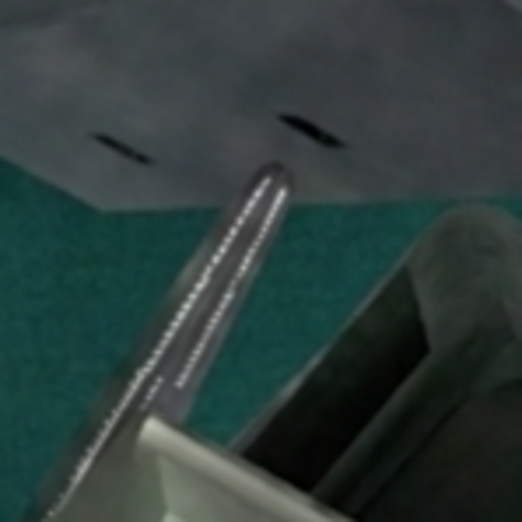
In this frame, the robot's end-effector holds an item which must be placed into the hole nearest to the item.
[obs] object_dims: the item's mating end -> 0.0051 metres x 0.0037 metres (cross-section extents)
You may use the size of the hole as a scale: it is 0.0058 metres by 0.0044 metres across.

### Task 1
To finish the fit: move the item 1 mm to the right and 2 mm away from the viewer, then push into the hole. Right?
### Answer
No. Swing the item's tail end 7° to the right and 8° toward the viewer, pivoting on its leading end. Then make that move, and push it straight in.
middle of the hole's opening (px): (310, 130)
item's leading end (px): (283, 166)
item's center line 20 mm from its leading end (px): (157, 377)
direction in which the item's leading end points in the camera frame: [0.51, -0.86, -0.03]
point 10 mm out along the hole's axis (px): (262, 240)
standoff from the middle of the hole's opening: 4 mm
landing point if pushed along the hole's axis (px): (303, 120)
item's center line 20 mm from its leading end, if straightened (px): (184, 389)
